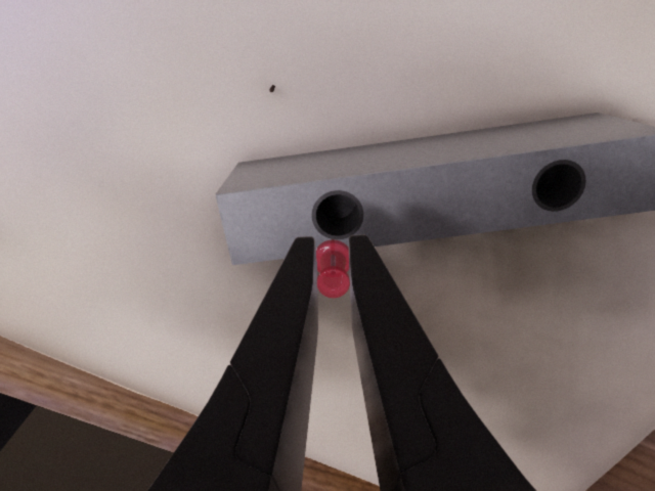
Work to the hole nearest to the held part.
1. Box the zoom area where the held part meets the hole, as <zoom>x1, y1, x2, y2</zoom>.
<zoom>270, 160, 420, 310</zoom>
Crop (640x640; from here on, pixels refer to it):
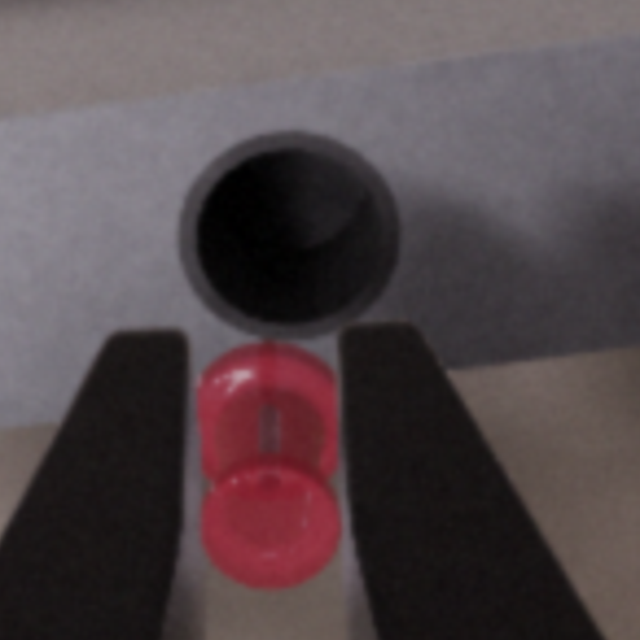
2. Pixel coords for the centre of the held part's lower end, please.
[266, 333]
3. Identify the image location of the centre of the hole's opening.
[289, 238]
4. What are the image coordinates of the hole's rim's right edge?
[383, 232]
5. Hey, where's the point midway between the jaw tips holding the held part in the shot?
[248, 386]
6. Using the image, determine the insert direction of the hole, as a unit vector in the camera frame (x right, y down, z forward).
[-0.01, -0.39, 0.92]
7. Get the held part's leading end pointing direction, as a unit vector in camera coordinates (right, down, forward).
[0.00, -0.40, 0.92]
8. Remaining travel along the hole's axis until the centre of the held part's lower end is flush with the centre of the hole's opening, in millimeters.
14.7 mm
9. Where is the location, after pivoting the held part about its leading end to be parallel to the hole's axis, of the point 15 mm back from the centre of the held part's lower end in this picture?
[271, 440]
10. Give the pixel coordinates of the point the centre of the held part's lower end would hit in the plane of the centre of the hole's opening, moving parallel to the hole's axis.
[262, 250]
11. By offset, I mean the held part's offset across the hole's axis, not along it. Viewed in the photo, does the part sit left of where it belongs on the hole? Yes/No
Yes
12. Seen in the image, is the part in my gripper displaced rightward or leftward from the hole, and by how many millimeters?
Leftward, 1.8 mm
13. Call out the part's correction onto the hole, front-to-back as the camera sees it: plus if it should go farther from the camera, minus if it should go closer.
-0.7 mm
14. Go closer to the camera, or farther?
Closer.
